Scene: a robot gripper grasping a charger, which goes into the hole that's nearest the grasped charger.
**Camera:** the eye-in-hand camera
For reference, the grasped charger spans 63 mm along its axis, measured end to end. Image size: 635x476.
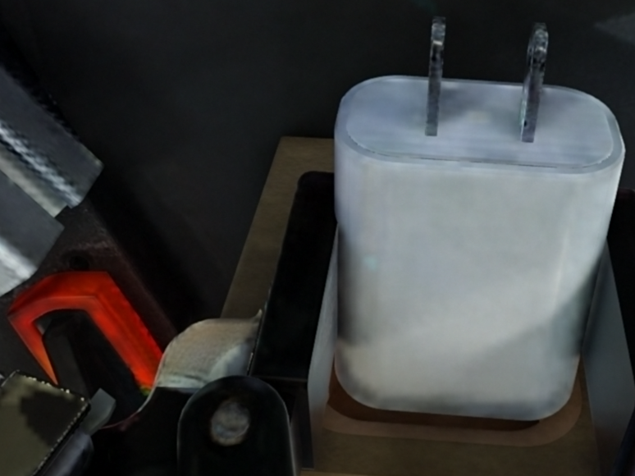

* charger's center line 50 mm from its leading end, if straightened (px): (476, 99)
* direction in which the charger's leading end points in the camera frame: [-0.04, 0.85, 0.53]
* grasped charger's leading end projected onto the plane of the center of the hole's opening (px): (451, 376)
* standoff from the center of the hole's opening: 3.9 mm
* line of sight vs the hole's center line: 43 degrees

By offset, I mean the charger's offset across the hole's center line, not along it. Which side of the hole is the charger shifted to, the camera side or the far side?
The camera side, 1.6 mm.
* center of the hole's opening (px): (436, 367)

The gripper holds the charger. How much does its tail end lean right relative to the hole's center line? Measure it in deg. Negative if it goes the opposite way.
1

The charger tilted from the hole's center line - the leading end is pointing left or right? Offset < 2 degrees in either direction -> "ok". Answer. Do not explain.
ok
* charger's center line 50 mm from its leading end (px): (480, 102)

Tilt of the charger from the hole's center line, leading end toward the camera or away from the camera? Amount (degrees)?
away, 1 degree

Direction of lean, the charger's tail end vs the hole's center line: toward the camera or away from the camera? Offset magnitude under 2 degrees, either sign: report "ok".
ok
